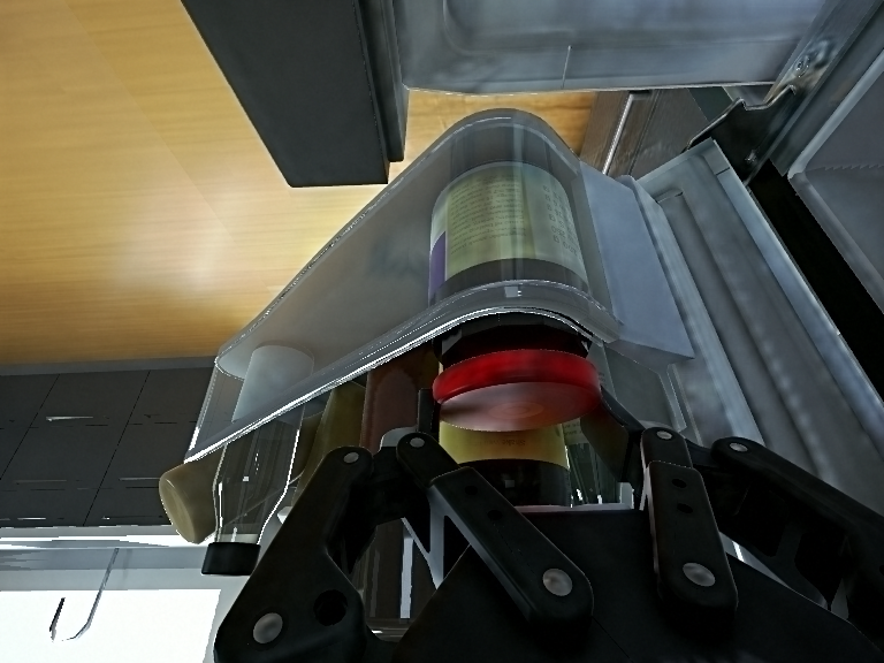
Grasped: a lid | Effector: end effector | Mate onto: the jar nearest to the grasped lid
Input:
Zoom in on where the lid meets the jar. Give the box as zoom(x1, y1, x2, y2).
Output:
zoom(370, 180, 660, 470)
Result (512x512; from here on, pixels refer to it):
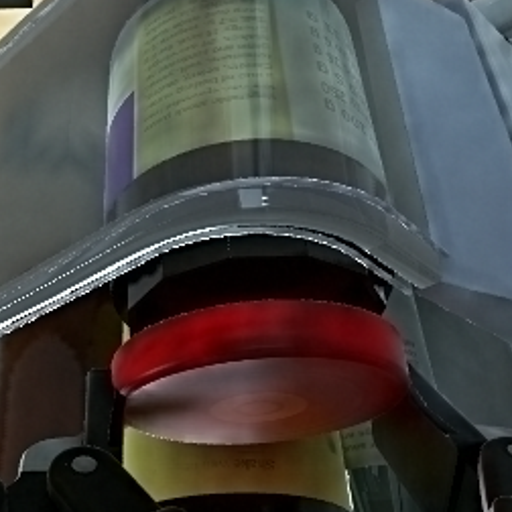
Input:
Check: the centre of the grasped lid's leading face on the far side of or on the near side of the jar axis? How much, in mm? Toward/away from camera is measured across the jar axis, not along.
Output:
far side, 4.7 mm
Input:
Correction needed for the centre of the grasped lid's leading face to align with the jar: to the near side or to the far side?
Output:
near side
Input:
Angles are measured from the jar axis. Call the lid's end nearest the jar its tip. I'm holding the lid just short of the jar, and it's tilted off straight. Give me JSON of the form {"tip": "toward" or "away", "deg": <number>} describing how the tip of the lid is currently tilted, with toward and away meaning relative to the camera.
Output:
{"tip": "toward", "deg": 3.3}
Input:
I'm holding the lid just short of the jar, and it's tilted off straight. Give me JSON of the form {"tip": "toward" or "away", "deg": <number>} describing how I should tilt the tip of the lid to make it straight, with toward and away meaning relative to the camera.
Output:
{"tip": "away", "deg": 3.3}
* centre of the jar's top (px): (252, 325)
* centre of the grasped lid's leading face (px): (252, 361)
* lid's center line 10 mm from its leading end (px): (257, 403)
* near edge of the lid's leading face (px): (246, 300)
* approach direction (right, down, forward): [0.00, -0.85, 0.53]
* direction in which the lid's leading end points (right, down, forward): [-0.02, -0.88, 0.48]
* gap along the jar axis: 6.5 mm
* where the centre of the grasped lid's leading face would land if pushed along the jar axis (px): (250, 335)
